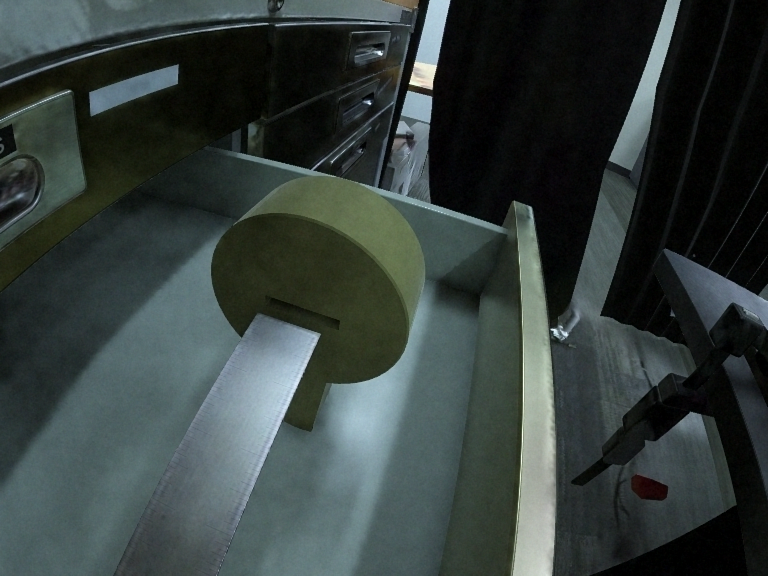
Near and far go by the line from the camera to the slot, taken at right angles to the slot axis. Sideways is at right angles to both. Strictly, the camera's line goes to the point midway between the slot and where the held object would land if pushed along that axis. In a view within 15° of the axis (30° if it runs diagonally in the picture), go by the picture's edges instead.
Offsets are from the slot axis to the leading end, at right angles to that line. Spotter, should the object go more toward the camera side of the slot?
Yes
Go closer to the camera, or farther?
Closer.
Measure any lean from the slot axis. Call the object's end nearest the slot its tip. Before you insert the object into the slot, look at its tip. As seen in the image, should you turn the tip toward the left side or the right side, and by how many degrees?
The right side, 3 degrees
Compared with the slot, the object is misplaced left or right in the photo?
Left
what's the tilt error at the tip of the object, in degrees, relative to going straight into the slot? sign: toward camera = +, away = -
+2°
